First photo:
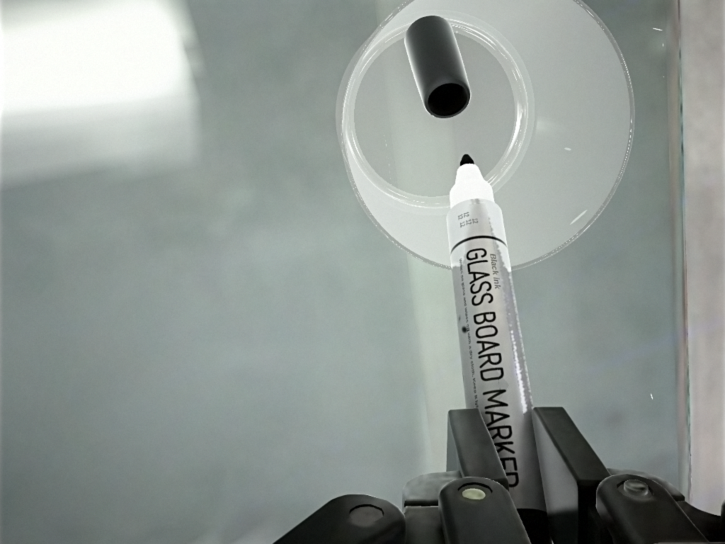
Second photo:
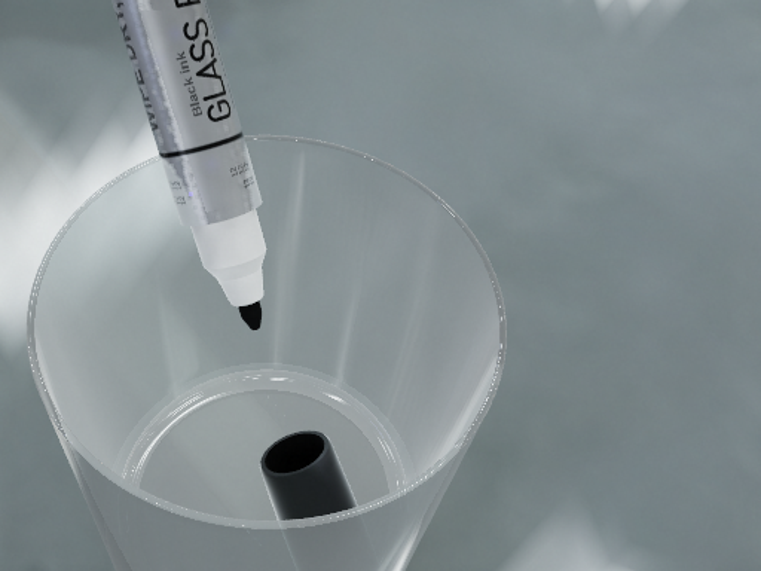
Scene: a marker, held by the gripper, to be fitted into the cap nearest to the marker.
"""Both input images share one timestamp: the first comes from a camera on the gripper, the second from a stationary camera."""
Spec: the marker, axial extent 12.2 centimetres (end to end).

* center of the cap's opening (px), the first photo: (447, 99)
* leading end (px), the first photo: (465, 155)
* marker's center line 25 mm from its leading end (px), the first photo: (474, 219)
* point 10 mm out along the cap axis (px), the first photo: (453, 118)
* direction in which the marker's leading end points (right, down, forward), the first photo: [-0.01, -0.81, 0.58]
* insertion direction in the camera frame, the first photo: [-0.11, -0.77, 0.63]
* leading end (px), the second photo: (256, 329)
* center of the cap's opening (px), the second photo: (294, 452)
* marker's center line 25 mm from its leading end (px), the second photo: (220, 208)
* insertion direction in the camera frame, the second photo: [0.27, 0.87, 0.41]
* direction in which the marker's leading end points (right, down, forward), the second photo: [0.22, 0.92, 0.31]
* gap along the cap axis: 32 mm
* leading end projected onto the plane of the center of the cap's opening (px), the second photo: (304, 456)
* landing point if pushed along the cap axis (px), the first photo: (446, 92)
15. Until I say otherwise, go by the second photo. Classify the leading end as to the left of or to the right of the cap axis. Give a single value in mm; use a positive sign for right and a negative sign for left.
2
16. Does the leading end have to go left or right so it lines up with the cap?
left
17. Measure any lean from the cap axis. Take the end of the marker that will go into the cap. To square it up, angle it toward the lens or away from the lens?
Away from the lens
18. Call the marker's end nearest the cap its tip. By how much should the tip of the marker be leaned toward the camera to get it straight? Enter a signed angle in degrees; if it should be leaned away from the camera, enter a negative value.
-6°
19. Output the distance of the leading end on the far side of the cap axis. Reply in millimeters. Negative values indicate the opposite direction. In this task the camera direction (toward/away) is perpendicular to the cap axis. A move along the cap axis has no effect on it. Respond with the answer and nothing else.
-3
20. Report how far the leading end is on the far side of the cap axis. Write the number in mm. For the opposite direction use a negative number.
-3
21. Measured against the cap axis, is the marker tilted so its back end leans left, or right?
right
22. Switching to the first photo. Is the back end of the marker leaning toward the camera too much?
No
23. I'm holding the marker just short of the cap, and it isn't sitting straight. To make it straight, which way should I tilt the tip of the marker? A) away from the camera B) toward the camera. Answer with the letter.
A
